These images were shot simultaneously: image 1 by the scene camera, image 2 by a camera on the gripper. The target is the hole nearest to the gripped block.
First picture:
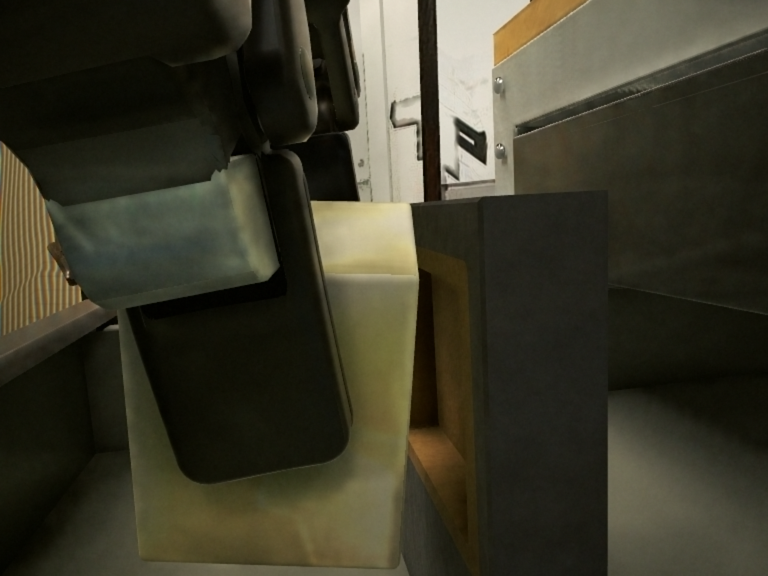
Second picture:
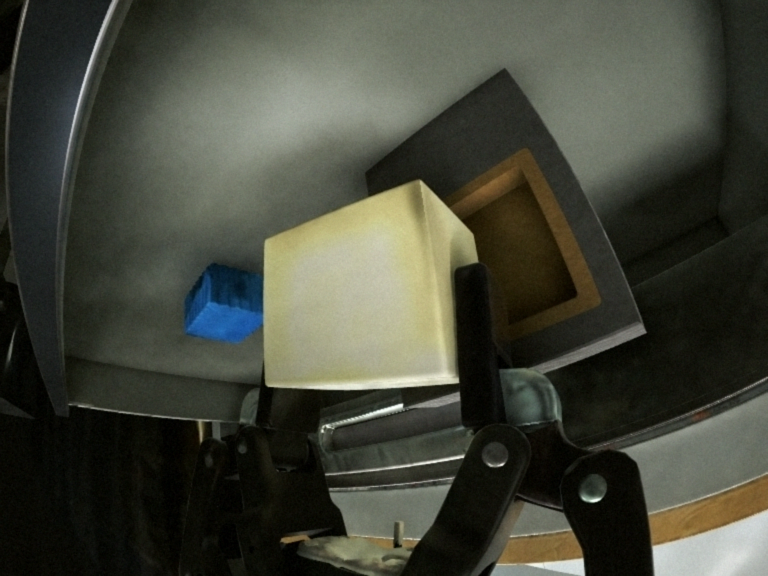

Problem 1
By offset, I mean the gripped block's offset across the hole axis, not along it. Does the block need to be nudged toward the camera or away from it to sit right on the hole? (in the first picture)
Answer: Away from it
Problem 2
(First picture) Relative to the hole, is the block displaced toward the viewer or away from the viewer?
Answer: Toward the viewer
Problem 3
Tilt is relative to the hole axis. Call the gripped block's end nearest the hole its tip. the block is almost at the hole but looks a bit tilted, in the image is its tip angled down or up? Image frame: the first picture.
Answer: its tip is angled down.
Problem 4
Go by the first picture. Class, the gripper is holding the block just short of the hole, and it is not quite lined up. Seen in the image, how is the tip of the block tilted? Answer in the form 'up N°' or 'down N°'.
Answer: down 9°
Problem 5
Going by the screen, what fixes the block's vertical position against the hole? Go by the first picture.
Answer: Bring it lower
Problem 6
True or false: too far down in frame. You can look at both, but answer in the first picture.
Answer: False
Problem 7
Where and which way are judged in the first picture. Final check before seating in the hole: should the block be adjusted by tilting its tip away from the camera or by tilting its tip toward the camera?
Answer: It should be adjusted by tilting its tip 9° away from the camera.
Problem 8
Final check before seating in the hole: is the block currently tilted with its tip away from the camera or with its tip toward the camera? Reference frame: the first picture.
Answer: It is tilted with its tip 9° toward the camera.
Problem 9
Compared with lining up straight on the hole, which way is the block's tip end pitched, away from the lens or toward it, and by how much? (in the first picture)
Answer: Toward the lens, 9°
